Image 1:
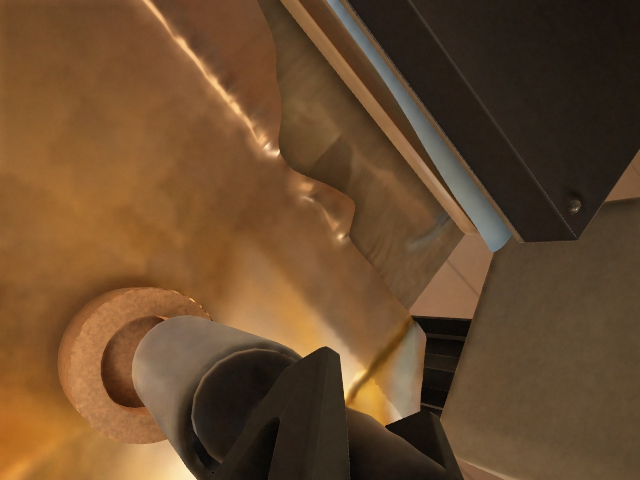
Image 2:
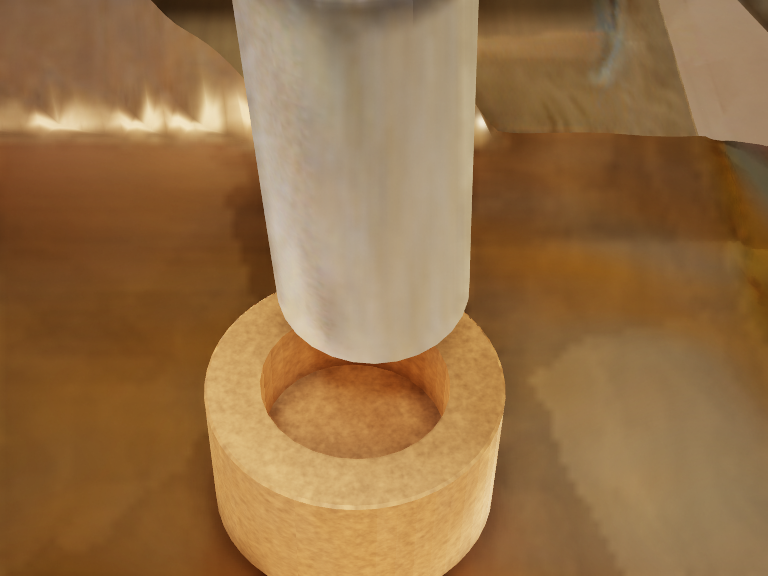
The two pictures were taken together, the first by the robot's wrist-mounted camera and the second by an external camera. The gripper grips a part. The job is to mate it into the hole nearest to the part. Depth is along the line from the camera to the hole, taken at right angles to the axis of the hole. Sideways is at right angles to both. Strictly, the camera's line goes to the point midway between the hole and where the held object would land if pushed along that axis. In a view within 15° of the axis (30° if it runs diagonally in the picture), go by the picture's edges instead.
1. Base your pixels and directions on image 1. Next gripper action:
Tilt the part's rear end 4.8 deg up in the image and 3.4 deg away from the camera, pivoting on its leading end. Move the part 4.4 mm down in the image and 5.6 mm towards the camera. Then guide it straight in.
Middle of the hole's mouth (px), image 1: (151, 365)
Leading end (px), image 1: (183, 366)
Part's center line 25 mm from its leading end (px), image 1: (197, 377)
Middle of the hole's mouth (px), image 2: (355, 381)
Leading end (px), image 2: (373, 285)
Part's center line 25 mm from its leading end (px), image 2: (371, 208)
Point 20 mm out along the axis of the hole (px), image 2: (355, 321)
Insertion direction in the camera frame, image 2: [-0.02, 0.69, 0.73]
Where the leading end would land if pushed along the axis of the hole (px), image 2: (371, 360)
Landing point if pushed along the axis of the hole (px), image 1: (166, 360)
